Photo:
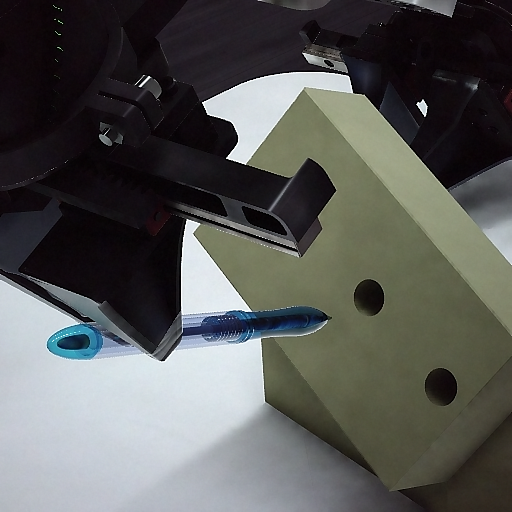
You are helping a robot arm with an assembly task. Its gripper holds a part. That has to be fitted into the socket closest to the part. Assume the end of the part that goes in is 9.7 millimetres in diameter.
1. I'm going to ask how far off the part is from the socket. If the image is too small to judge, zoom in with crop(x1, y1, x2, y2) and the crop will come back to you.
crop(240, 230, 400, 390)
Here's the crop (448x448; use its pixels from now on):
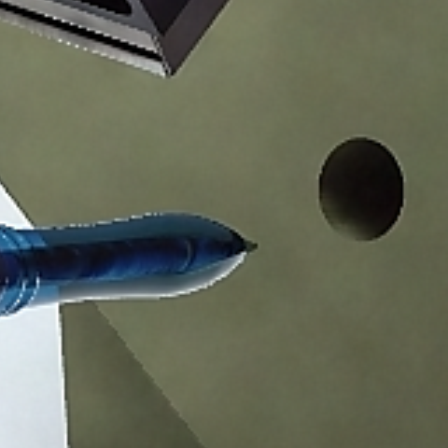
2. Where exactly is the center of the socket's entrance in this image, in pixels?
[360, 189]
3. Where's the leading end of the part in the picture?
[256, 245]
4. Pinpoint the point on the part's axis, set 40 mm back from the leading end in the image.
[63, 264]
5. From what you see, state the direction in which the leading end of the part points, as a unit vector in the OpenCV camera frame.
[0.58, -0.02, 0.81]
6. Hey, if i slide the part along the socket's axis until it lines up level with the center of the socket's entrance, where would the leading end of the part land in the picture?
[346, 242]
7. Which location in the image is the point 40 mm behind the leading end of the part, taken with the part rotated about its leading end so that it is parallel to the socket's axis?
[49, 254]
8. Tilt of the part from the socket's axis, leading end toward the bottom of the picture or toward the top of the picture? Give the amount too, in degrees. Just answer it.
Up, 2 deg
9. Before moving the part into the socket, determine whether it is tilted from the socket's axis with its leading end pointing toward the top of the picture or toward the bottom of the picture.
Up
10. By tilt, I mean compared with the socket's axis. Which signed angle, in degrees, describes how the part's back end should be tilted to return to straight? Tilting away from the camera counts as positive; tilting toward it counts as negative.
+3°
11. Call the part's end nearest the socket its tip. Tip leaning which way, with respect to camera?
Away from the camera.
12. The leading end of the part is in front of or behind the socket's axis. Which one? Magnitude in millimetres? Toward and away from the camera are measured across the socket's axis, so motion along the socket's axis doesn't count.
Behind, 2.4 mm
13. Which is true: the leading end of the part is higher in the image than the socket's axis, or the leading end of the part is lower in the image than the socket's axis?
Lower
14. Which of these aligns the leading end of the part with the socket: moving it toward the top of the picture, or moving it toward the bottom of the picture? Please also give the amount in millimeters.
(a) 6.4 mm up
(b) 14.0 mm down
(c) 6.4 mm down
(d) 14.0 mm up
a
